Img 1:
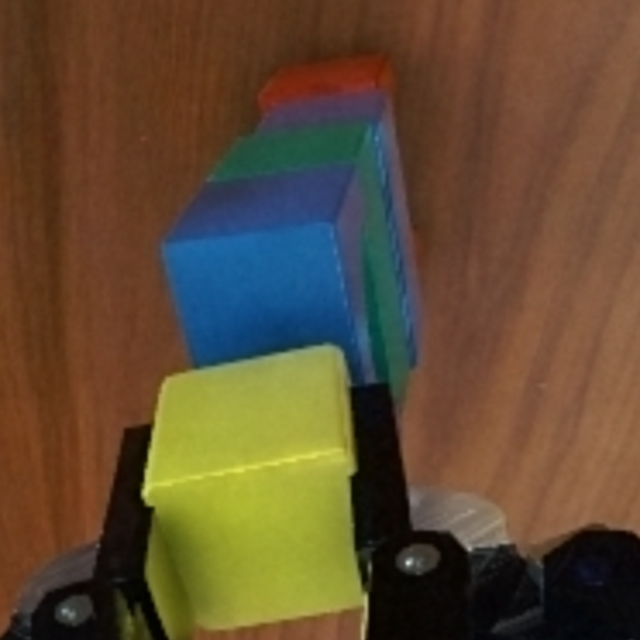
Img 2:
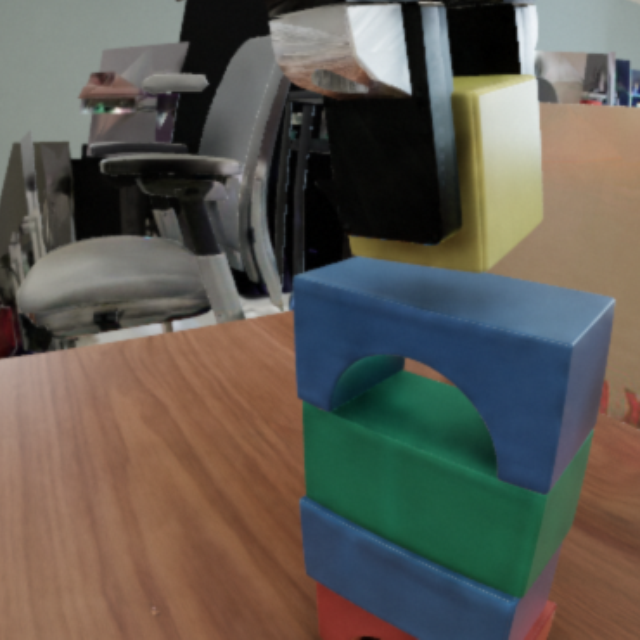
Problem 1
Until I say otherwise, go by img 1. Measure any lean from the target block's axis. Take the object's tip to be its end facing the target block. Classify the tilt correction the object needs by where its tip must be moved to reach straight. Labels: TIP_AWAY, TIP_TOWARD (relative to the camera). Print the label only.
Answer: TIP_TOWARD
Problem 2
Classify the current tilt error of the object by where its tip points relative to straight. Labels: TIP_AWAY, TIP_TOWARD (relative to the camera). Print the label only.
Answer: TIP_AWAY
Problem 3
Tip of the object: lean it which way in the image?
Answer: Right
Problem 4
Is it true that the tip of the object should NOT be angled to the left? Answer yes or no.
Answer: yes
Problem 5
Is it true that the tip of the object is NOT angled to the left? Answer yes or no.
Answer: no
